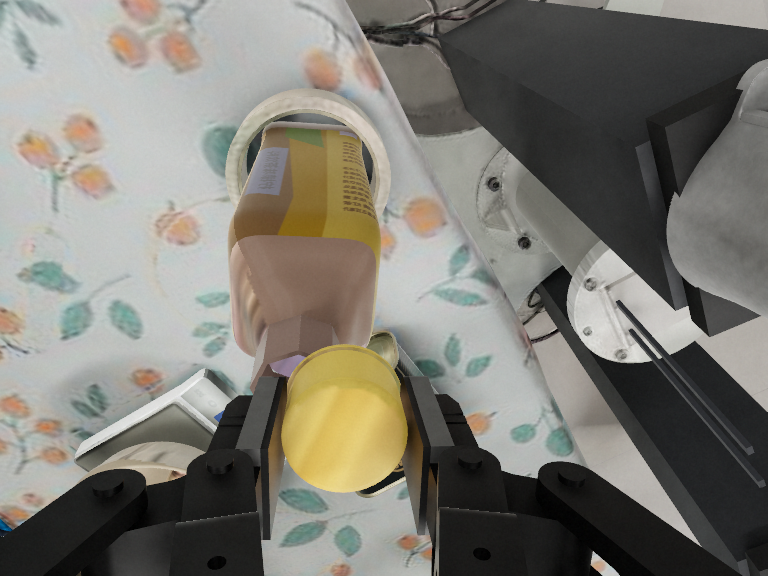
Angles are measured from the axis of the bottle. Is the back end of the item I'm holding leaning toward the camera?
Yes.

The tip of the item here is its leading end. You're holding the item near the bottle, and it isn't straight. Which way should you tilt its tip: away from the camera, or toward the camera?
toward

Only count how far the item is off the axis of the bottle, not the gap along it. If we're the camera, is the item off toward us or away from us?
toward us

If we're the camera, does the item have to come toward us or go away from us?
away from us

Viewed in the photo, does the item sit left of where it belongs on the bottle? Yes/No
No

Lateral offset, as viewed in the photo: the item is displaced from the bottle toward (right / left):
Right

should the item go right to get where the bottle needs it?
no
